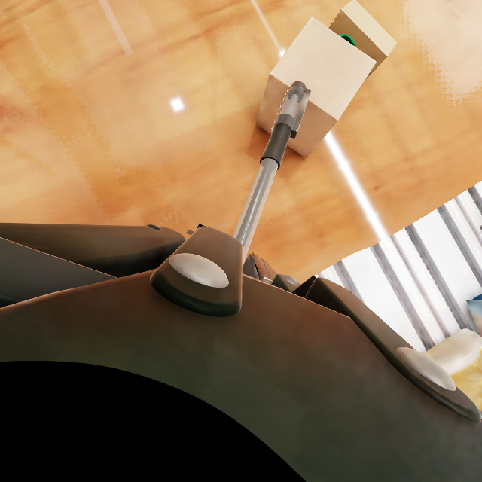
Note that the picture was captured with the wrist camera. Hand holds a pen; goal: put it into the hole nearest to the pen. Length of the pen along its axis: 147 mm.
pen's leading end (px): (300, 89)
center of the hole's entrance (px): (344, 46)
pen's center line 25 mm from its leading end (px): (290, 115)
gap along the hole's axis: 104.6 mm
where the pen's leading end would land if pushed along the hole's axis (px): (350, 36)
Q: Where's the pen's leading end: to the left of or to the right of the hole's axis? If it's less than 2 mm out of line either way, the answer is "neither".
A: right
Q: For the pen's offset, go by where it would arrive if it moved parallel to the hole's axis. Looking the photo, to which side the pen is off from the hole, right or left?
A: Right
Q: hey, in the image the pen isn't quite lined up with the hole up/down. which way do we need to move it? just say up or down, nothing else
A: down
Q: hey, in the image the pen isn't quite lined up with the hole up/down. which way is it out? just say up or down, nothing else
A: up
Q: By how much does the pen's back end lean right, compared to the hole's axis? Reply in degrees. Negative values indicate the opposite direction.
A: +12
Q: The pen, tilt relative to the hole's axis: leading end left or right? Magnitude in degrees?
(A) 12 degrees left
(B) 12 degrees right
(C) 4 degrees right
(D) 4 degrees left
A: A
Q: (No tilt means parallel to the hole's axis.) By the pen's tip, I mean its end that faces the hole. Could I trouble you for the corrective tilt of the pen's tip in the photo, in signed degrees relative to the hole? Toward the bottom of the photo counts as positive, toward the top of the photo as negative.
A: +9°
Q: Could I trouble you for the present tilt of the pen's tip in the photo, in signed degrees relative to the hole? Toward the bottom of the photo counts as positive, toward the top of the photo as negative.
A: -9°
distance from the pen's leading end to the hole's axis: 8.0 mm
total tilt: 15 degrees
